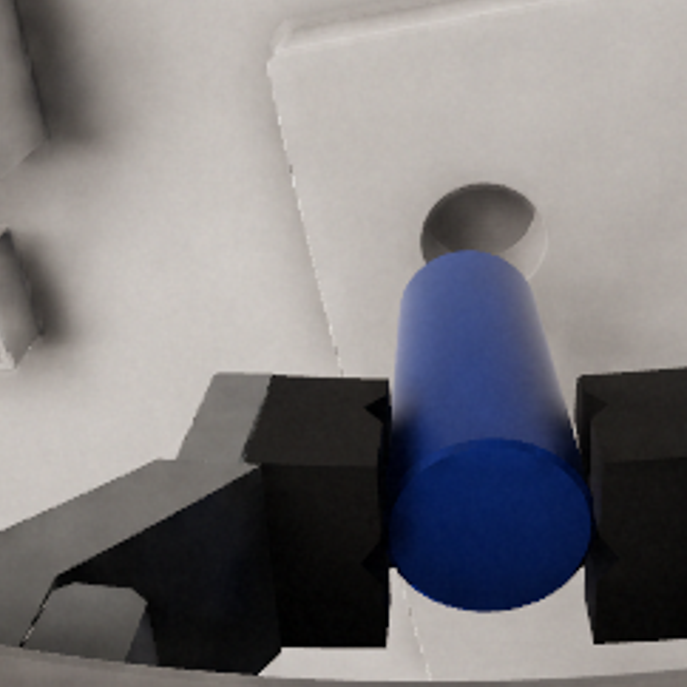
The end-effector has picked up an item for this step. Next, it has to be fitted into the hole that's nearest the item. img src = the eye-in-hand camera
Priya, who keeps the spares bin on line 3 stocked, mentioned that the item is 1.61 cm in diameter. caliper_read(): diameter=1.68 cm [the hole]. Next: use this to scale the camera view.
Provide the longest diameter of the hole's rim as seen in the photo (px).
125 px
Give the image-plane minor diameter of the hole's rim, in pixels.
112 px
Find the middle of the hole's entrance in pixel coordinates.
(483, 241)
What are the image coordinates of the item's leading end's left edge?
(399, 320)
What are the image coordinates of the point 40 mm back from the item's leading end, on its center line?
(484, 477)
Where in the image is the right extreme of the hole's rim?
(546, 234)
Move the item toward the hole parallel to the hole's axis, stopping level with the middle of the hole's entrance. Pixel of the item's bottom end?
(462, 244)
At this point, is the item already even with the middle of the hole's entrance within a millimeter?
No
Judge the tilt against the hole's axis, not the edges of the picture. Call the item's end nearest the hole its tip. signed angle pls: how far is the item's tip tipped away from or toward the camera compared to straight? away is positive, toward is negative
+7°
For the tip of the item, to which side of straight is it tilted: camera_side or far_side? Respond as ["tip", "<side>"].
["tip", "far_side"]
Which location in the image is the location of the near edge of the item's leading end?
(461, 249)
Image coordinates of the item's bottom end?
(468, 314)
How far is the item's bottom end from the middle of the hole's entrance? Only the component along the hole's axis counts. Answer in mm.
21.0 mm
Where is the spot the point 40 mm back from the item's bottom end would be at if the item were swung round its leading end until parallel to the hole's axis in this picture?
(485, 522)
